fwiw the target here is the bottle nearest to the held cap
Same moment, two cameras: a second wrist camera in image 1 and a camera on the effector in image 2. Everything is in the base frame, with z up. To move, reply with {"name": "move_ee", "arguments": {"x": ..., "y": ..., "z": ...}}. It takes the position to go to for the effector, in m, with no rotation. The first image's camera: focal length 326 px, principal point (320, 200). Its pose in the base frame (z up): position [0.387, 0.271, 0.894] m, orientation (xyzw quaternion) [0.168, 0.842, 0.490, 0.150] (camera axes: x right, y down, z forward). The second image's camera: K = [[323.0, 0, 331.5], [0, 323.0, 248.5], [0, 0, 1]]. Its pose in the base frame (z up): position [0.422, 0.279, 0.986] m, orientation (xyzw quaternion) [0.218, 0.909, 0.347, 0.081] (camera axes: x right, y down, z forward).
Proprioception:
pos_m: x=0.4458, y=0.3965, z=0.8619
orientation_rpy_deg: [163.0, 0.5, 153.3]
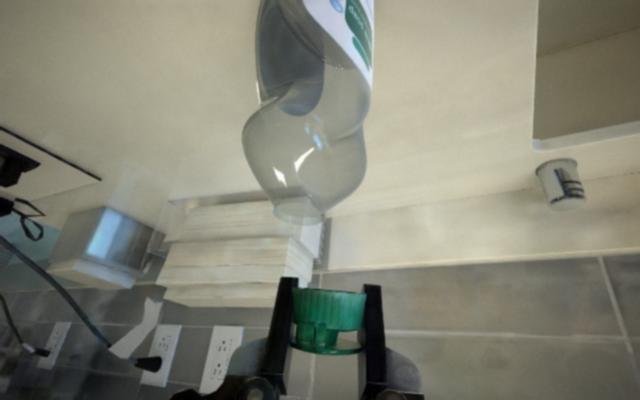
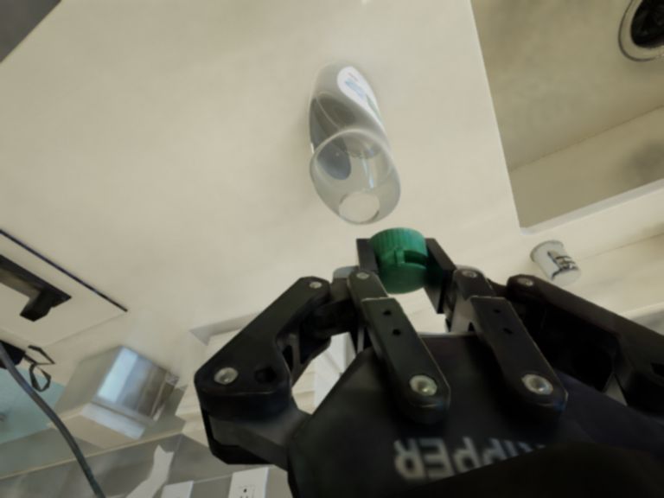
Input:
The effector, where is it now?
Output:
x=0.4458, y=0.3965, z=0.8619

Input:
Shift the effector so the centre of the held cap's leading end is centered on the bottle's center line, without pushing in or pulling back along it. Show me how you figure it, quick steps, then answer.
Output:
Now at x=0.4458, y=0.3965, z=0.8619
Move by x=0.0144, y=-0.0065, z=0.0000
x: 0.4458 + 0.0144 = 0.4602
y: 0.3965 - 0.0065 = 0.3900
z: 0.8619 + 0.0000 = 0.8619
=> {"name": "move_ee", "arguments": {"x": 0.4602, "y": 0.3900, "z": 0.8619}}

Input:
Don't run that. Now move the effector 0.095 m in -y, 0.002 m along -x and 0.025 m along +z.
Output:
{"name": "move_ee", "arguments": {"x": 0.4438, "y": 0.3015, "z": 0.8869}}

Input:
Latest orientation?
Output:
[163.0, 0.5, 153.3]
